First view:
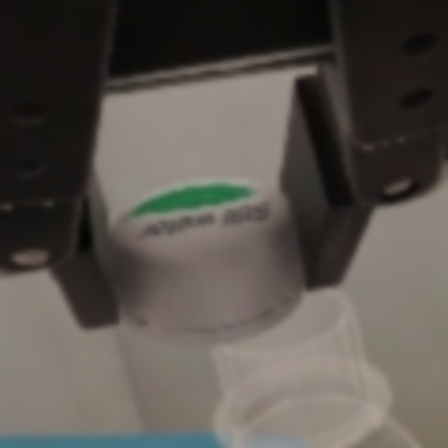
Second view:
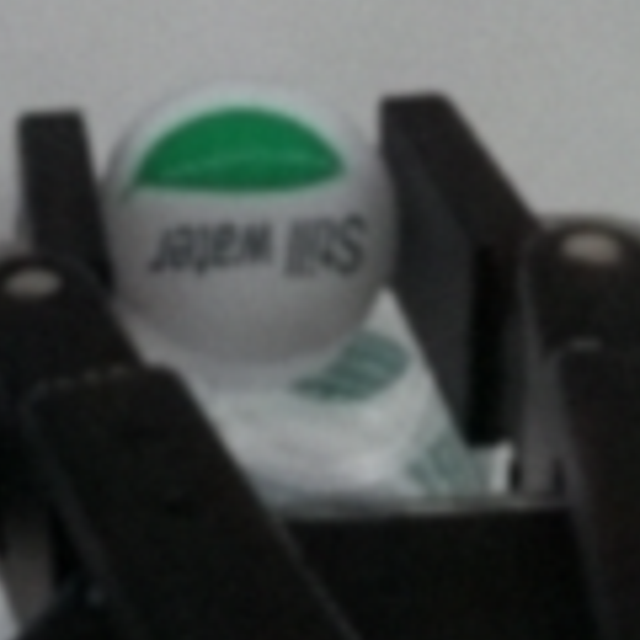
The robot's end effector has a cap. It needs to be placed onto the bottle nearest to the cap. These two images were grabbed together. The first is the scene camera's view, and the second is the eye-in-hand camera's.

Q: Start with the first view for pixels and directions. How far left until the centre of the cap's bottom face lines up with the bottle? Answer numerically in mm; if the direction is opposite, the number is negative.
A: -10.3
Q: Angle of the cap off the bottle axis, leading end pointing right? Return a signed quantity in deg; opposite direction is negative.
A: -6
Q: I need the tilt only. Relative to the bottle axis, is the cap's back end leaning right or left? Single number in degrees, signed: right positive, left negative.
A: 6
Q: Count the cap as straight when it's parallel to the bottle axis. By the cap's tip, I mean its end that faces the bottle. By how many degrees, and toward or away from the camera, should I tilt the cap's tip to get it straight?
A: 7 degrees, toward the camera.
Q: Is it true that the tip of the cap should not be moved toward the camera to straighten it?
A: No
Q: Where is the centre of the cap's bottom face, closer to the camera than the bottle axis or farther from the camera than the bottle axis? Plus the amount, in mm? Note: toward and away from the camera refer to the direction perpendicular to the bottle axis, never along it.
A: farther, 5.8 mm
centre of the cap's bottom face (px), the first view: [212, 295]
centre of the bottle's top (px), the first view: [279, 318]
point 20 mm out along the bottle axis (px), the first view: [253, 211]
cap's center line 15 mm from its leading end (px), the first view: [201, 219]
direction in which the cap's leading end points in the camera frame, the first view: [0.13, 0.91, 0.39]
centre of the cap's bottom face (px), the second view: [231, 249]
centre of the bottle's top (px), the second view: [328, 309]
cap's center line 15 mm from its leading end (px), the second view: [247, 215]
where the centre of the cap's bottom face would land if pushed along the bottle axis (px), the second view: [231, 264]
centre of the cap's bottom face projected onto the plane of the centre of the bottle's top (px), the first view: [219, 319]
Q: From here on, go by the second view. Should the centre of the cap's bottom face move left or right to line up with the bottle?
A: right
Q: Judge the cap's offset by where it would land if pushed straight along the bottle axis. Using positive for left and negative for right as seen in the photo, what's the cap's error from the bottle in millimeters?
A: +11.0 mm
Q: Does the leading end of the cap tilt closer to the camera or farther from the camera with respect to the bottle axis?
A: farther
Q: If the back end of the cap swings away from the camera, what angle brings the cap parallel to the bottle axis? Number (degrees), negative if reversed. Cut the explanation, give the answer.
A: 6
